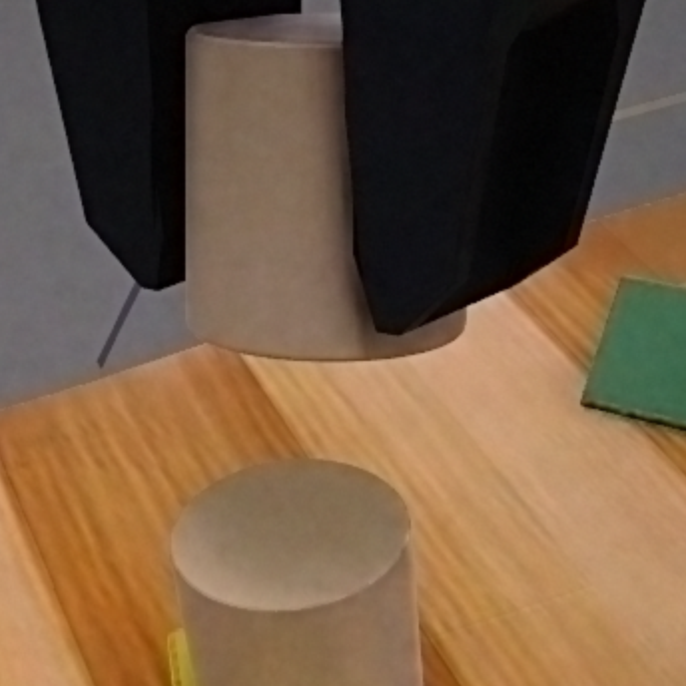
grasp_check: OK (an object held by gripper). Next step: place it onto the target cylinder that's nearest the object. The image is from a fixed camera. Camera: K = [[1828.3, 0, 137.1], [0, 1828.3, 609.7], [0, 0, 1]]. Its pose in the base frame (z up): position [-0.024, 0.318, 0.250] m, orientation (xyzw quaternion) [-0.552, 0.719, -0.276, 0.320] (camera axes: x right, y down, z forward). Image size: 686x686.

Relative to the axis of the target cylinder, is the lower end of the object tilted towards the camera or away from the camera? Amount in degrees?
Towards, 17°

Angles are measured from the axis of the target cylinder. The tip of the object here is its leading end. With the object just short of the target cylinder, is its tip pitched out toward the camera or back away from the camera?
Out toward the camera

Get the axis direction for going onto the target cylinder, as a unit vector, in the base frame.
[0.00, 0.00, -1.00]

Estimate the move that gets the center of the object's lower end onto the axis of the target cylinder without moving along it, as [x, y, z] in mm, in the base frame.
[5.1, 5.7, 0.0]

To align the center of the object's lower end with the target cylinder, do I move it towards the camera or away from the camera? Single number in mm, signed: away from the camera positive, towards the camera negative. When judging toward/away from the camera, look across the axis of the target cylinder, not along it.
3.9

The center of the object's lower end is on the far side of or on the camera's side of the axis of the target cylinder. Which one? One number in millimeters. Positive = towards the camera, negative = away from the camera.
3.9

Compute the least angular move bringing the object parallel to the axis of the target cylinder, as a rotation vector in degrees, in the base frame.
[-11, -16, 0]

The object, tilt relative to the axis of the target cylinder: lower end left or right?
Left

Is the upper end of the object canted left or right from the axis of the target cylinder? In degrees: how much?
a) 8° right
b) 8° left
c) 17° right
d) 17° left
a

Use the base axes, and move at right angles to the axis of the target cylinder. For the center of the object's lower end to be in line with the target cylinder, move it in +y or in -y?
+y

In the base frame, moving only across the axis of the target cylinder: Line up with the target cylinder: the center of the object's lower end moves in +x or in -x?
+x

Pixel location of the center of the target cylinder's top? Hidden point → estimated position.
(288, 529)

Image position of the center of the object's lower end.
(324, 326)

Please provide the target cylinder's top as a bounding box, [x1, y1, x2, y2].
[168, 456, 411, 609]

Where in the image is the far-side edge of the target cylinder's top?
(281, 457)

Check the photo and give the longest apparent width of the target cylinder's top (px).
244 px

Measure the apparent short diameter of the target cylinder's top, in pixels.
149 px

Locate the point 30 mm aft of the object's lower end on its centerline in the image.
(333, 27)

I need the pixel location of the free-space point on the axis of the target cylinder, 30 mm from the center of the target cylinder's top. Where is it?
(259, 309)

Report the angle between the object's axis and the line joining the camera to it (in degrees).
76°

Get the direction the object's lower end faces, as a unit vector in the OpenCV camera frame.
[0.01, 0.92, 0.40]

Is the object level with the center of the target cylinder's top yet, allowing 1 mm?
No

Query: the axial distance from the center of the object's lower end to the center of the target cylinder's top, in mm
29.3 mm

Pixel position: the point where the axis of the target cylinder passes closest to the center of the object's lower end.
(260, 315)

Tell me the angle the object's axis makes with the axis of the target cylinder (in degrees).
19°
